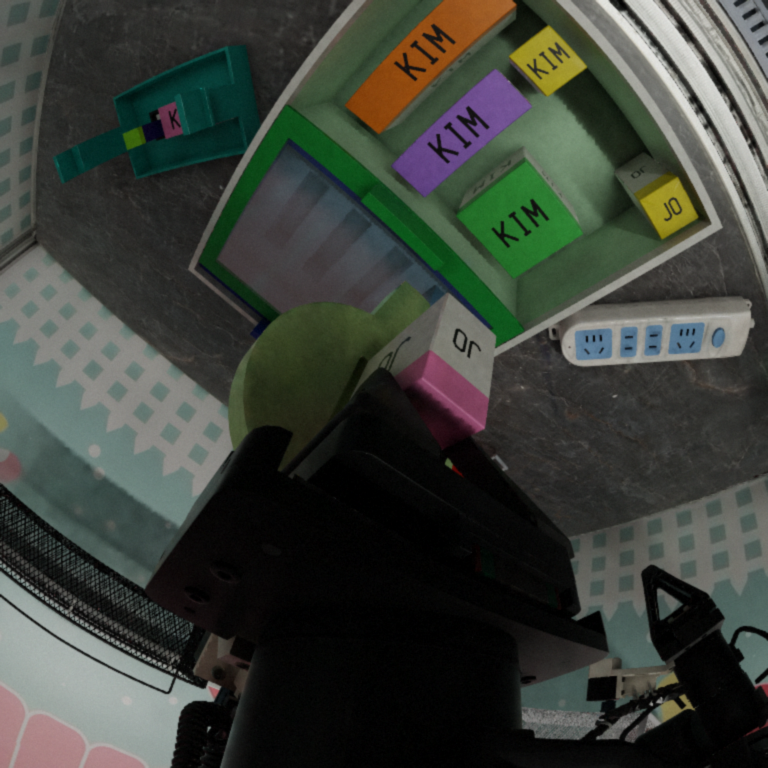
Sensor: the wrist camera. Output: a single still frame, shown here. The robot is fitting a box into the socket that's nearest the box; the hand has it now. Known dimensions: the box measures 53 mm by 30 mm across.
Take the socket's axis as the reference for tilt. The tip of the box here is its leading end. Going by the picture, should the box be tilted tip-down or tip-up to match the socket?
tip-up
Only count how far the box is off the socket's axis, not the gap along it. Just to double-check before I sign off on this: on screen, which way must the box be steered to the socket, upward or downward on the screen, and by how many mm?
Upward, 3.5 mm
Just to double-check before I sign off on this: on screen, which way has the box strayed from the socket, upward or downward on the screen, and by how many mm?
Downward, 3.5 mm
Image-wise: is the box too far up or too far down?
Too far down
